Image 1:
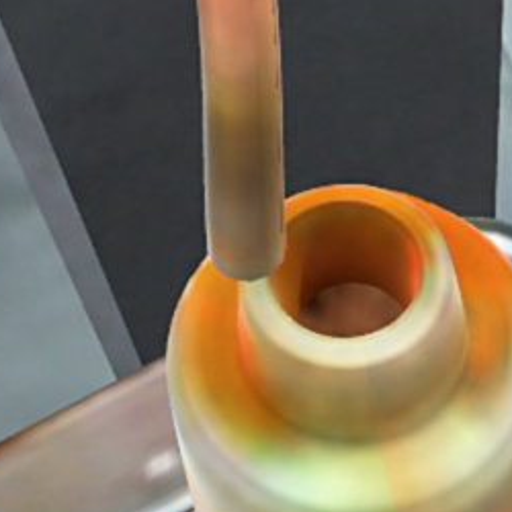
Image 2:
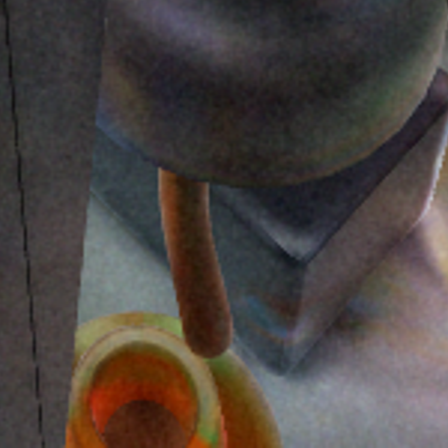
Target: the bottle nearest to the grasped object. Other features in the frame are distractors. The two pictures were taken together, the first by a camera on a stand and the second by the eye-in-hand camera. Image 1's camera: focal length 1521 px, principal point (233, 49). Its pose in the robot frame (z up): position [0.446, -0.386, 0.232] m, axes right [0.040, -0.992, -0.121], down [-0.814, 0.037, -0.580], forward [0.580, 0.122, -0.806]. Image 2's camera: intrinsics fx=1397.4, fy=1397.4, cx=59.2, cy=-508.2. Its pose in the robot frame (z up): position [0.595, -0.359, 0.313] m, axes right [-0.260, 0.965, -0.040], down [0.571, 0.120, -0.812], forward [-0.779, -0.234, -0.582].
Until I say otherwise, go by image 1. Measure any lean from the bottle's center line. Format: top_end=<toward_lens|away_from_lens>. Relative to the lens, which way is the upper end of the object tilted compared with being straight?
top_end=away_from_lens
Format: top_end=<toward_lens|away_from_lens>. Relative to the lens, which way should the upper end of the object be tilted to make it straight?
top_end=toward_lens
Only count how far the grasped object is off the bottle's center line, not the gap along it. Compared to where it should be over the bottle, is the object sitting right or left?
left
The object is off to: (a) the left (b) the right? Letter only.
a
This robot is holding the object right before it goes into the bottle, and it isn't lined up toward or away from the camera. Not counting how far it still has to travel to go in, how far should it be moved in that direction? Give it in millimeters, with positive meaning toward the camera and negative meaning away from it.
-3.7 mm
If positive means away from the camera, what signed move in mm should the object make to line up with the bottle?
+3.7 mm
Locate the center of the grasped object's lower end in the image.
(248, 253)
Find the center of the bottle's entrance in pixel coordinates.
(343, 269)
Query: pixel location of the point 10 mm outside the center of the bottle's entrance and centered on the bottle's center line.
(337, 218)
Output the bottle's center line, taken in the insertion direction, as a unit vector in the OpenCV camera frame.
[0.12, 0.58, 0.81]
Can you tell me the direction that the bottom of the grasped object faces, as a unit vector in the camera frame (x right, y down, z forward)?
[0.12, 0.64, 0.76]
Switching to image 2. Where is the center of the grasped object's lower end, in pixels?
(207, 332)
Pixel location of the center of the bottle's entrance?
(143, 401)
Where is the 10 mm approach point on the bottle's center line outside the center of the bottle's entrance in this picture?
(143, 369)
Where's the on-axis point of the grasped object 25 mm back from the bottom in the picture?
(210, 254)
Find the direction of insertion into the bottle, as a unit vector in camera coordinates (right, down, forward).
[0.04, 0.81, 0.58]
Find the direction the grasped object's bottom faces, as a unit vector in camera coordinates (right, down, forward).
[0.05, 0.76, 0.64]
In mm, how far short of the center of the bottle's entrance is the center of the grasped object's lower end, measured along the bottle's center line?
13.3 mm
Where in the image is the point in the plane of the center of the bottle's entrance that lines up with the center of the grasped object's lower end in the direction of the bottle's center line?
(205, 376)
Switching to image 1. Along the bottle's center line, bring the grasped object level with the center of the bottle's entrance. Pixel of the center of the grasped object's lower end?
(264, 319)
